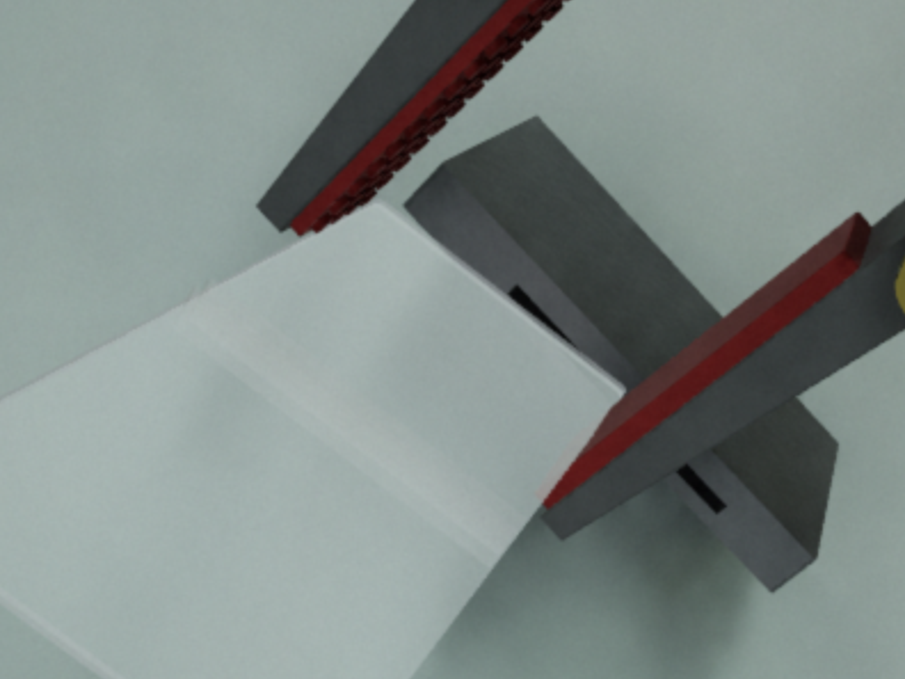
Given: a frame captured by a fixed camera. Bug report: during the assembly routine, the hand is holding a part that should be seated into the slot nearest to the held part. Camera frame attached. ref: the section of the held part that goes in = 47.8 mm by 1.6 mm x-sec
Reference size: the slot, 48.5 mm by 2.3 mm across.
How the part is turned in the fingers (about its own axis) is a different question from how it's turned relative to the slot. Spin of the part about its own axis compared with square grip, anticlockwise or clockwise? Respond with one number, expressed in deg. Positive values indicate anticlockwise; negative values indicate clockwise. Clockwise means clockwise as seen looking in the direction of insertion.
13

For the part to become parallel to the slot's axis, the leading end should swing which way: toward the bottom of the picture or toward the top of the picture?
down

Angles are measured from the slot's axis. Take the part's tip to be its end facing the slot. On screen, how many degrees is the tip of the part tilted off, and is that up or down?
2°, up

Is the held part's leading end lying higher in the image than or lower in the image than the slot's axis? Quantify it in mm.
16.7 mm higher

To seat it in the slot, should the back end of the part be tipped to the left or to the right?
right

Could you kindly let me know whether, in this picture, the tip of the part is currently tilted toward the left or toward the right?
The tip is tilted toward the right.

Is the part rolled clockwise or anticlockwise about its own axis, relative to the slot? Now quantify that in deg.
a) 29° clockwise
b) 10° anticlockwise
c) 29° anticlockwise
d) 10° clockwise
b

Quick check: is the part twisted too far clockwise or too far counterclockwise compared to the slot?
counterclockwise
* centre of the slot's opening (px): [618, 401]
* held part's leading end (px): [502, 297]
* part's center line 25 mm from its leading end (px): [443, 346]
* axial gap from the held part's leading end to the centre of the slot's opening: 2.9 mm
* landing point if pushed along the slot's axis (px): [507, 293]
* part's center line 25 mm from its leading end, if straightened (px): [451, 341]
